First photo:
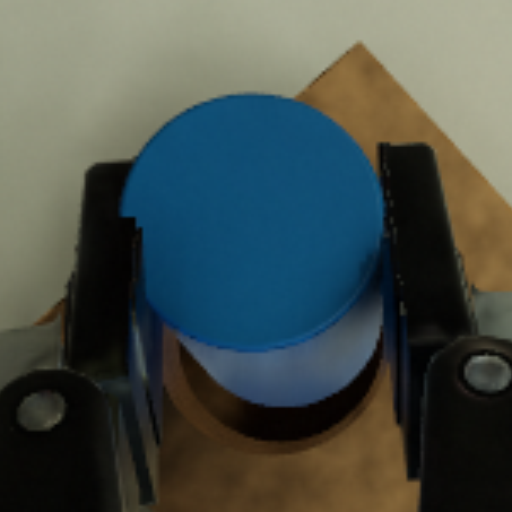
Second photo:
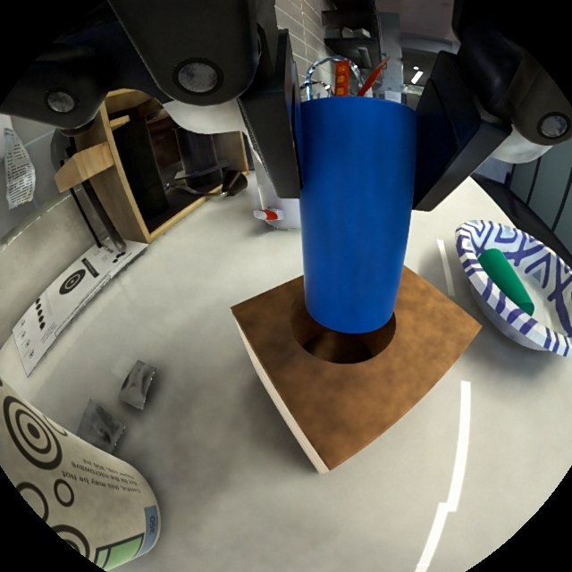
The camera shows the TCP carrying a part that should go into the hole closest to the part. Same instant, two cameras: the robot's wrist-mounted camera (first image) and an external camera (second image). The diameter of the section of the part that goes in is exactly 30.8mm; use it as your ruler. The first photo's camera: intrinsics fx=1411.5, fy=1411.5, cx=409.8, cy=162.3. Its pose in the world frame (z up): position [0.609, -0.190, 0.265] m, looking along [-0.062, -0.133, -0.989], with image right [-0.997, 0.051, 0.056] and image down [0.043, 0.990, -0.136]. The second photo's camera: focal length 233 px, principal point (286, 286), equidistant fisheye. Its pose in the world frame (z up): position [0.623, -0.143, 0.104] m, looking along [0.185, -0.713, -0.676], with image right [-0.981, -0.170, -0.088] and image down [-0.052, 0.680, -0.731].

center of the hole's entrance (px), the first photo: (273, 335)
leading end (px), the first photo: (284, 308)
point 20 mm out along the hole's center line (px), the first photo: (267, 332)
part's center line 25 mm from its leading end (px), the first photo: (275, 274)
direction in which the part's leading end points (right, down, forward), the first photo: [-0.04, 0.29, 0.96]
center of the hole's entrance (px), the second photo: (343, 315)
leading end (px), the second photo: (349, 302)
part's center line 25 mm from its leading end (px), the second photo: (355, 232)
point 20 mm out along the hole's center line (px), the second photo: (349, 268)
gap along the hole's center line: 2 mm
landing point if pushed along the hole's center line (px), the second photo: (348, 306)
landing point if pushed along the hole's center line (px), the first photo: (284, 308)

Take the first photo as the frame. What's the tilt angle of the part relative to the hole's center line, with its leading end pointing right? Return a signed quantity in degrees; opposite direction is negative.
1

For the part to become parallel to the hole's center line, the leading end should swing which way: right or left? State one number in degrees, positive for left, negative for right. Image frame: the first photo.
1

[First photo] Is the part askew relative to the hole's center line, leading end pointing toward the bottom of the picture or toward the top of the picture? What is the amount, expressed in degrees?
9° down

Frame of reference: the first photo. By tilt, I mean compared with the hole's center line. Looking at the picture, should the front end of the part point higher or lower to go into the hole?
higher

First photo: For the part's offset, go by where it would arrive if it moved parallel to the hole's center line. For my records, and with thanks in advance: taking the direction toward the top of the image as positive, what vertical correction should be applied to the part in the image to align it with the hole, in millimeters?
-4 mm
